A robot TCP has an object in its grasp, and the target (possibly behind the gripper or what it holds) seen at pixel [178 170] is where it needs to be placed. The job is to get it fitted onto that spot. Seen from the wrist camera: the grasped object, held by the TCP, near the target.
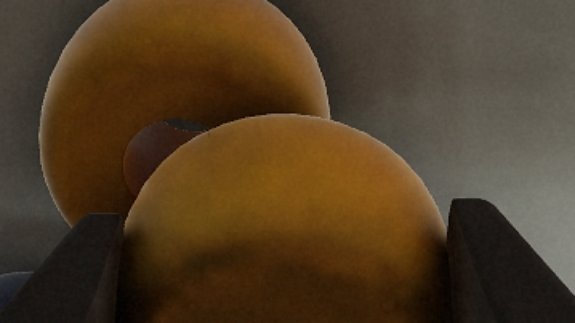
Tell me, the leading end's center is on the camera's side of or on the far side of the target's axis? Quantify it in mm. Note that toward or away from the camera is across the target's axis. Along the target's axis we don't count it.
far side, 0.2 mm

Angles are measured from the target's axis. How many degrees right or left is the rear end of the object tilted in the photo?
2° right.

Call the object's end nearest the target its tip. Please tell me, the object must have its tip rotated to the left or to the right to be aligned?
To the right.

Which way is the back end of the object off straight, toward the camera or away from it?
Away from the camera, by 8°.

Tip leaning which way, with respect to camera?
Toward the camera.
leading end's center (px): [284, 224]
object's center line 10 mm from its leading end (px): [284, 302]
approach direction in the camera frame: [0.04, -0.35, 0.93]
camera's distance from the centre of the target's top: 13.0 cm
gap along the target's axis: 7.4 mm
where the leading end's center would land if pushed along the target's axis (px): [285, 183]
